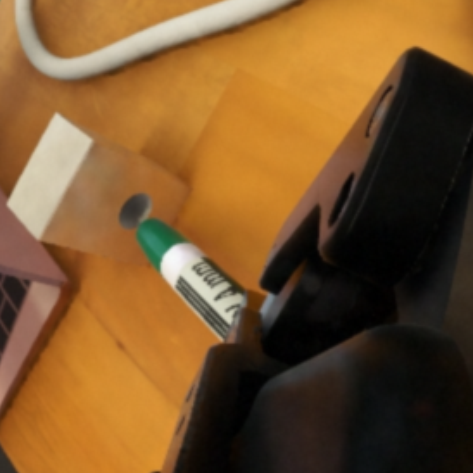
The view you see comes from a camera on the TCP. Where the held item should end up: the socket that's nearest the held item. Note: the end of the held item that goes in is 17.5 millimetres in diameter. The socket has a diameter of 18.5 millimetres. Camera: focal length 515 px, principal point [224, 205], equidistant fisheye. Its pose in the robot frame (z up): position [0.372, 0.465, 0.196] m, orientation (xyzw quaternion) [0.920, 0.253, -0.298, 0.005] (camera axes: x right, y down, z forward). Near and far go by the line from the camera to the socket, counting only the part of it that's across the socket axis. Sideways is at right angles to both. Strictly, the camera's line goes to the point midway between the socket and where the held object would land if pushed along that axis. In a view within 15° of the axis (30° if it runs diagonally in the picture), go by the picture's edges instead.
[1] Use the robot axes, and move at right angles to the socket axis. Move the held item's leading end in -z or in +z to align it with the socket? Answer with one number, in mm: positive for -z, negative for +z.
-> -0.5
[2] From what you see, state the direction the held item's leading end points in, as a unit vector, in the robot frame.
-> [-0.93, -0.06, -0.36]
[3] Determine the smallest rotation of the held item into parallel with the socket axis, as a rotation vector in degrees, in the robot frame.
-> [0, 21, -4]
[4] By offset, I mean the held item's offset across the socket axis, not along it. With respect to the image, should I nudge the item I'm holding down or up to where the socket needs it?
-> up
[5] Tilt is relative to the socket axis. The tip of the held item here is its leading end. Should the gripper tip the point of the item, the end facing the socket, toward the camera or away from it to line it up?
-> Toward the camera
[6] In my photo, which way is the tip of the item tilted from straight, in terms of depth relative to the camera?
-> Away from the camera
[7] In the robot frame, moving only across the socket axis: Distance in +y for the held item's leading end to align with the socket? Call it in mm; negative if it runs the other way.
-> +3.3
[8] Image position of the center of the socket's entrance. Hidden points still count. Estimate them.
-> [135, 211]
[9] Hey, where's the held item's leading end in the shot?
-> [149, 231]
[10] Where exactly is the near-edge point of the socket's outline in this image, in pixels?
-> [125, 202]
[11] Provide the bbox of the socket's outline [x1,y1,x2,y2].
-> [118, 193, 152, 229]
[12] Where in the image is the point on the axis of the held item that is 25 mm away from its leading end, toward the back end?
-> [171, 255]
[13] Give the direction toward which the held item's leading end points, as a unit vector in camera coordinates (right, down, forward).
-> [-0.47, -0.33, 0.82]
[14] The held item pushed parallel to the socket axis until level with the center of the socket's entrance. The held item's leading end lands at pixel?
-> [133, 218]
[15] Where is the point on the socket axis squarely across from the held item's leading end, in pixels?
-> [152, 224]
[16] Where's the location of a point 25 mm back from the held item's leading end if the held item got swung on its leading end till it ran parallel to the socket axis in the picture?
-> [187, 262]
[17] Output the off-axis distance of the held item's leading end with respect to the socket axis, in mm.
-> 3.4
